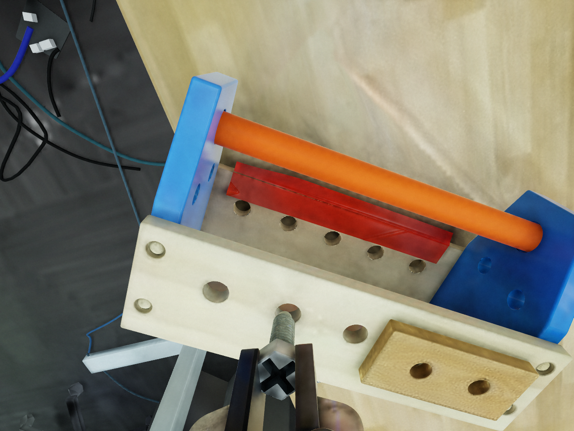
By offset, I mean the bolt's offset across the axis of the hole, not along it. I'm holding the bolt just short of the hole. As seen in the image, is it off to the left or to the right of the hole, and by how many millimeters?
To the left, 1.8 mm

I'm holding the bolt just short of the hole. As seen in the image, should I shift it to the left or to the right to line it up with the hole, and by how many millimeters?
To the right, 1.8 mm

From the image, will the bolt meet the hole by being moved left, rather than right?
No

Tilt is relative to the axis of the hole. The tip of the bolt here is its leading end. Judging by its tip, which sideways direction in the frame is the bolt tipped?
Right

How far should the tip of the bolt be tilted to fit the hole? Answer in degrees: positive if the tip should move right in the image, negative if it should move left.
-2°

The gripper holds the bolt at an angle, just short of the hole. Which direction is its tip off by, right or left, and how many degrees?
Right, 2 degrees

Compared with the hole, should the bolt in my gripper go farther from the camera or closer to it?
It should go farther from the camera.

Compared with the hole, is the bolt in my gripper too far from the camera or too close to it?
It's too close to the camera.

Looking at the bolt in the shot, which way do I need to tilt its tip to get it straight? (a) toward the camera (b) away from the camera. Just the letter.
a

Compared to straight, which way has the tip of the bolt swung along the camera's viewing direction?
Away from the camera
